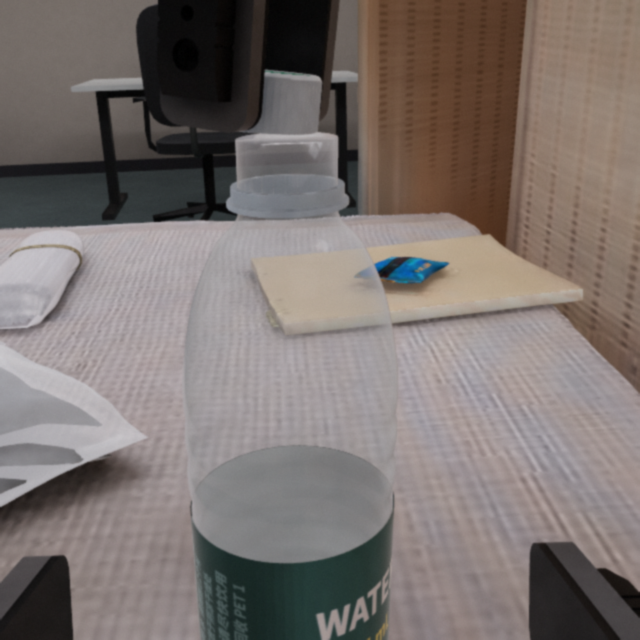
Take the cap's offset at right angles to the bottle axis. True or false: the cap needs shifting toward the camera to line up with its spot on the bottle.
False

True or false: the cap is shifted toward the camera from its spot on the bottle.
True

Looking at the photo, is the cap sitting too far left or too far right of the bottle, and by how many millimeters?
Too far left, 7.9 mm

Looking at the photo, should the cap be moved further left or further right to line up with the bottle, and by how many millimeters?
Further right, 7.9 mm

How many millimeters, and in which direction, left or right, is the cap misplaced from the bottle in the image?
7.9 mm, left

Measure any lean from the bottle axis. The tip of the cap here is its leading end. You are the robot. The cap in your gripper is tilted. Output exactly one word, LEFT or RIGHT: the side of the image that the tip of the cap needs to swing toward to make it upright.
RIGHT
